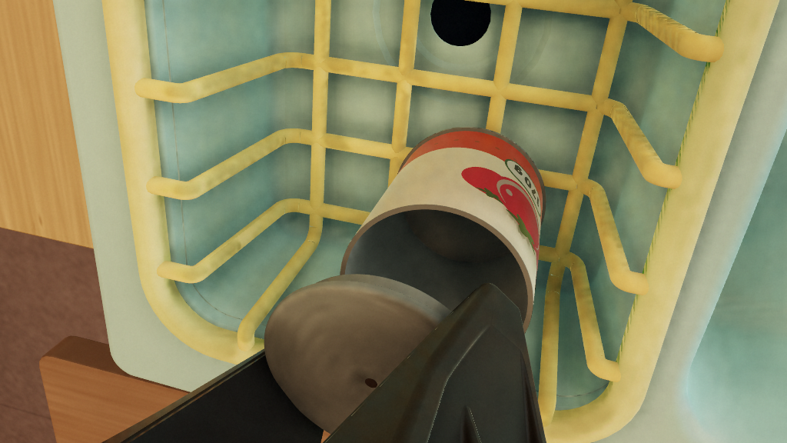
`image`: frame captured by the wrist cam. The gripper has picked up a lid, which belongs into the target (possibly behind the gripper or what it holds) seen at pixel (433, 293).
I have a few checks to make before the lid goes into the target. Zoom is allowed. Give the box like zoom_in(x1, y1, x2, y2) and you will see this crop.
zoom_in(230, 13, 660, 443)
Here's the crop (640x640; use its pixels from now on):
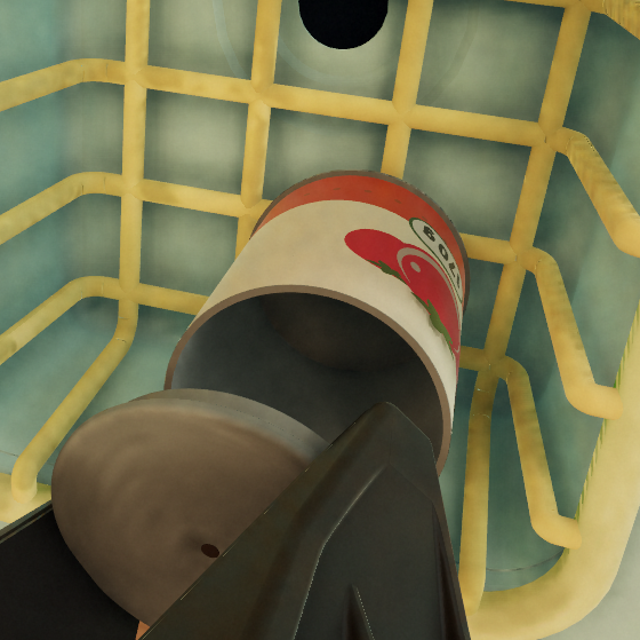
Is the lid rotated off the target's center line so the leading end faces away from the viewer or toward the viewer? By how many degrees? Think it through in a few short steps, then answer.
If it were straight, the lid would be seen about 41° from end-on
It's seen about 50° from end-on
Its tail end leans 50 - 41 = 9° away from the viewer, so its leading end points toward the viewer
Final answer: Toward, 9°
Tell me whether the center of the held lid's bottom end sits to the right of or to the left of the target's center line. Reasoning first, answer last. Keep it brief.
Leading end at (229, 509), target at (302, 417)
Gap along the axis ≈ 21.3 mm
Pushed straight in, it lands at (266, 424)
Its miss has a component of 31.3 px to the left
Scale that way ≈ 6.56 px/mm
Offset = 31.3 / 6.56 = 4.8 mm
Final answer: Left
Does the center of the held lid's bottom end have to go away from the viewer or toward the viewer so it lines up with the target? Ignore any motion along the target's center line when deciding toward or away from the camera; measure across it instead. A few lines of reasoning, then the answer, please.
Leading end at (229, 509), target at (302, 417)
Gap along the axis ≈ 21.3 mm
Pushed straight in, it lands at (266, 424)
Its miss has a component of 20.0 px away from the viewer
Scale that way ≈ 5.41 px/mm
Offset = 20.0 / 5.41 = 3.7 mm
Final answer: Toward
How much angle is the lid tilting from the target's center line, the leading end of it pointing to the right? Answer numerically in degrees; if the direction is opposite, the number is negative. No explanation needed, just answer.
1
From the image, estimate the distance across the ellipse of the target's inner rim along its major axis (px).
276 px
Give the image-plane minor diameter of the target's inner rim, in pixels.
229 px
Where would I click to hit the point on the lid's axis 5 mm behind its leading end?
(217, 537)
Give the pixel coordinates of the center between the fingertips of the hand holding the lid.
(245, 456)
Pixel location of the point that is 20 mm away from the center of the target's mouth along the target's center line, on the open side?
(273, 497)
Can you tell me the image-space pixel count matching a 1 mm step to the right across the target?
6.6
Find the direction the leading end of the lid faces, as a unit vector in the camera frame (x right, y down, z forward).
[0.31, -0.55, 0.78]
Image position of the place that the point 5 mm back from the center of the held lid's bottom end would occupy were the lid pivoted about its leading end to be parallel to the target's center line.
(219, 533)
